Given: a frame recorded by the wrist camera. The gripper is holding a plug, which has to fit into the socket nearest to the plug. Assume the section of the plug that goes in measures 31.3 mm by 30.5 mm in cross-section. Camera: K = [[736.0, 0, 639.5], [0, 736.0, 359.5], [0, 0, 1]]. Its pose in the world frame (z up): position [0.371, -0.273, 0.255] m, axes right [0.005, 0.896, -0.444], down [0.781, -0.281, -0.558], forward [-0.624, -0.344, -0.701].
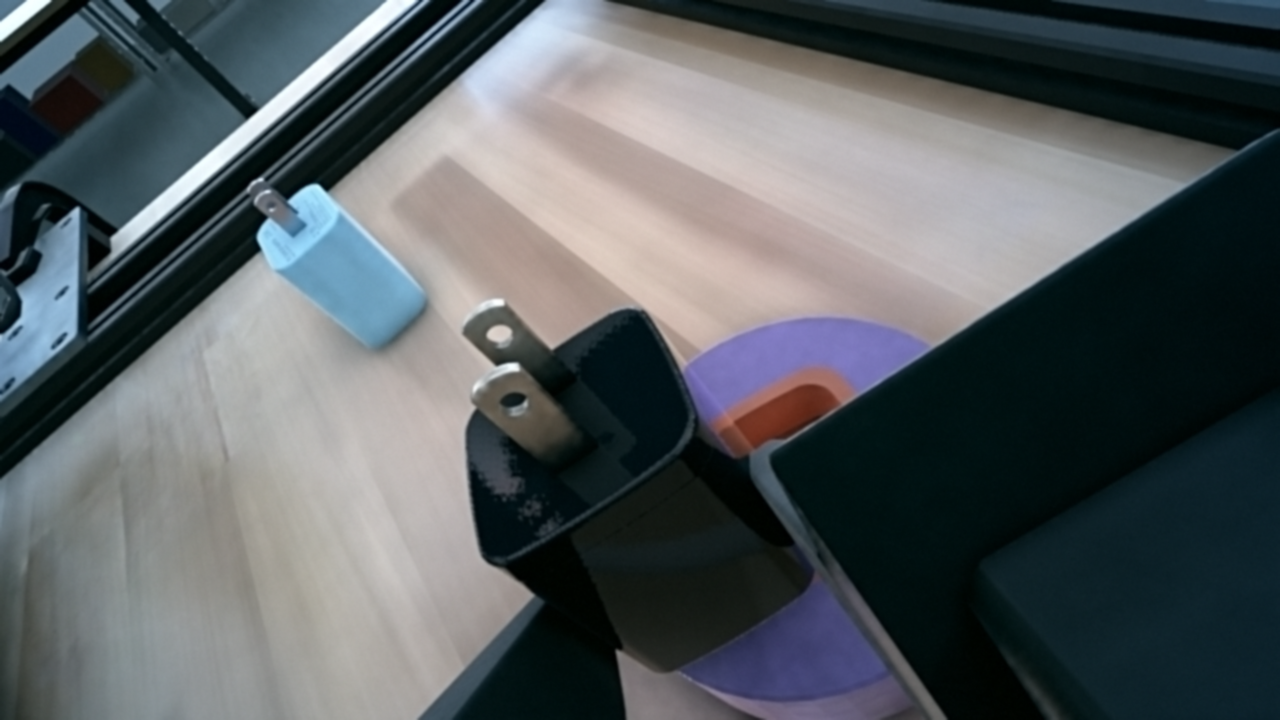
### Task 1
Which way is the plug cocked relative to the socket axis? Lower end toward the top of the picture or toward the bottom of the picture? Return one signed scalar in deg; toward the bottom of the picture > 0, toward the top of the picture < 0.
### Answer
4
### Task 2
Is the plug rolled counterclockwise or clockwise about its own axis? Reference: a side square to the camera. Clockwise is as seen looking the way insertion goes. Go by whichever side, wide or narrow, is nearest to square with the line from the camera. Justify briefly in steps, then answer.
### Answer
Across its lower end, its midline runs from [621, 604] to [789, 502]
Square to the camera, that would run from [635, 630] to [770, 480]
So it's rolled about 20° clockwise
=> clockwise
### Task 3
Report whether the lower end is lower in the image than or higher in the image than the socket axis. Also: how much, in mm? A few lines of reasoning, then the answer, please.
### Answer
Lower end at [703, 554], socket at [779, 479]
Gap along the axis ≈ 17.8 mm
Pushed straight in, it lands at [743, 592]
Its miss has a component of 103.8 px toward the bottom of the picture
Scale that way ≈ 5.22 px/mm
Offset = 103.8 / 5.22 = 19.9 mm
=> lower, 19.9 mm
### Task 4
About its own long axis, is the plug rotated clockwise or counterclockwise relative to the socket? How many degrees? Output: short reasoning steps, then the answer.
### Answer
Across its lower end, its midline runs from [621, 604] to [789, 502]
Matched to the socket, that would run from [621, 602] to [790, 503]
So it's rolled about 1° counterclockwise
=> counterclockwise, 1°
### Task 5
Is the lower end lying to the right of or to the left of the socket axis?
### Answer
left
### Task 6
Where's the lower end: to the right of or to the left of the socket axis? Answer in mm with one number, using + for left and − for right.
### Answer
9.0
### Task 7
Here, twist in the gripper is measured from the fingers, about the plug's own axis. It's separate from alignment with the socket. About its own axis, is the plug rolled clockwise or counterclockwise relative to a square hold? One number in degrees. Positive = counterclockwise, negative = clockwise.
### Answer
0
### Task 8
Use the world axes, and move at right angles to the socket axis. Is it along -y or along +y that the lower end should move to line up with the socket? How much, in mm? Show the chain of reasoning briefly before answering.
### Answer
Move right ≈ 9.0 mm, along [0.01, 1.00, 0.00]
Move toward the bottom of the picture ≈ -19.9 mm, along [1.00, -0.01, 0.00]
y: 9.0 × 1.0 + -19.9 × -0.01 = 9.2 mm
=> +y, 9.2 mm
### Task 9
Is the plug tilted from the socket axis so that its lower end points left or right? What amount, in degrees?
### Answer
right, 4°
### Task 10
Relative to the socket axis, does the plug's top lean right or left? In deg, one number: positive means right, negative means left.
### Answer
-4
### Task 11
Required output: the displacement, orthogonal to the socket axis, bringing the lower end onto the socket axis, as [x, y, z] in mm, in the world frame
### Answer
[-19.8, 9.2, 0.0]
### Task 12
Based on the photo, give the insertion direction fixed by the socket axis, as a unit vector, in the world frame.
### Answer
[0.00, 0.00, -1.00]
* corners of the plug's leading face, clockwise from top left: [600, 530], [752, 435], [835, 584], [647, 693]
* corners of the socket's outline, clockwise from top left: [670, 457], [820, 370], [914, 506], [733, 604]
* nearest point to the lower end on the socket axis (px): [747, 432]
